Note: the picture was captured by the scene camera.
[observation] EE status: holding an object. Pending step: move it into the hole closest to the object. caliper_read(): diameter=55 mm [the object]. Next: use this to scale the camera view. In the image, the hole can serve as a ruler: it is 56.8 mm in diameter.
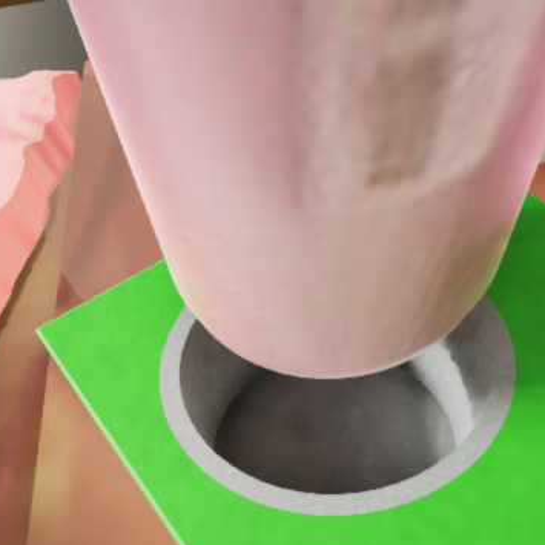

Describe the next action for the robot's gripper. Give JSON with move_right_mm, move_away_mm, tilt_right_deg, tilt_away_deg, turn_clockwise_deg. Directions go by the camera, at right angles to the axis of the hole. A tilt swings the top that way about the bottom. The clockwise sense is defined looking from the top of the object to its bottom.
{"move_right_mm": 0.0, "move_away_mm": -13.4, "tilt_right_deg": 0, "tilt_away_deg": 11, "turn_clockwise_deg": 0}
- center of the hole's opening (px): (331, 355)
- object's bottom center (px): (331, 244)
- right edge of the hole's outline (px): (492, 350)
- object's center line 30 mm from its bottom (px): (330, 66)
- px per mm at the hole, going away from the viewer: 4.3
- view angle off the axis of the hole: 41°
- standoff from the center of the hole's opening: 13.0 mm
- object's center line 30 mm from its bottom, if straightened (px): (330, 37)
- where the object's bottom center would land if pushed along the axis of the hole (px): (331, 301)
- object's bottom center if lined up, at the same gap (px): (331, 301)
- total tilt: 11°
